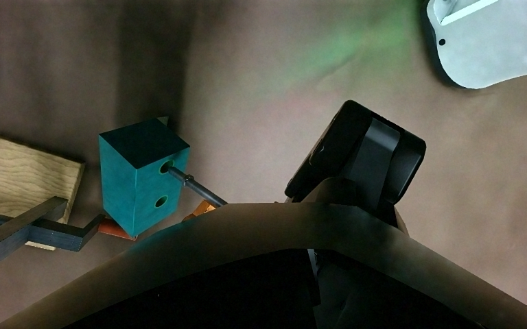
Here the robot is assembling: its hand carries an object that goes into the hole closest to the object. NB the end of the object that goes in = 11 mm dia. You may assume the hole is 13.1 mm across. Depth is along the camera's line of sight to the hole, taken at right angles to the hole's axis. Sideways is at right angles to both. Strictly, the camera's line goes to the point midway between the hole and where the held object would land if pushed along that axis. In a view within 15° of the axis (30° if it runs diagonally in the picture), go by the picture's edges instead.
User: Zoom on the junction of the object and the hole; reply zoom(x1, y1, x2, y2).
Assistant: zoom(120, 120, 220, 220)
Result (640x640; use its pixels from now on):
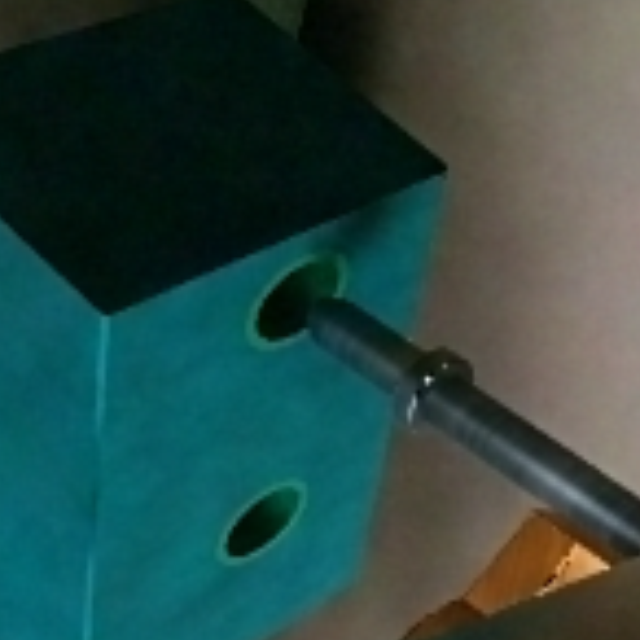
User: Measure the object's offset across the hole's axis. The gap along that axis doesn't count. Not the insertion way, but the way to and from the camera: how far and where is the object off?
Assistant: 3.6 mm too close to the camera
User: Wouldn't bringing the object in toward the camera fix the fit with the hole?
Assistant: No
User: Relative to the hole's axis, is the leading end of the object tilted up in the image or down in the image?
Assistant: Down
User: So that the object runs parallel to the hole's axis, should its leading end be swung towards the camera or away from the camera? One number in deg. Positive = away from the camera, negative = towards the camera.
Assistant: -6
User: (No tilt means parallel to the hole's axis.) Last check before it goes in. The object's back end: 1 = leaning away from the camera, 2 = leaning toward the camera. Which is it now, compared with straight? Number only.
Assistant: 2
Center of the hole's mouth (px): (298, 300)
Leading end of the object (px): (319, 313)
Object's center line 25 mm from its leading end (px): (460, 410)
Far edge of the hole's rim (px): (317, 317)
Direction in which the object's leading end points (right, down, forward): [-0.82, -0.48, 0.33]
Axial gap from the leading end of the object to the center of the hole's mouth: 5.6 mm
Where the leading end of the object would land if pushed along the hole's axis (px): (290, 287)
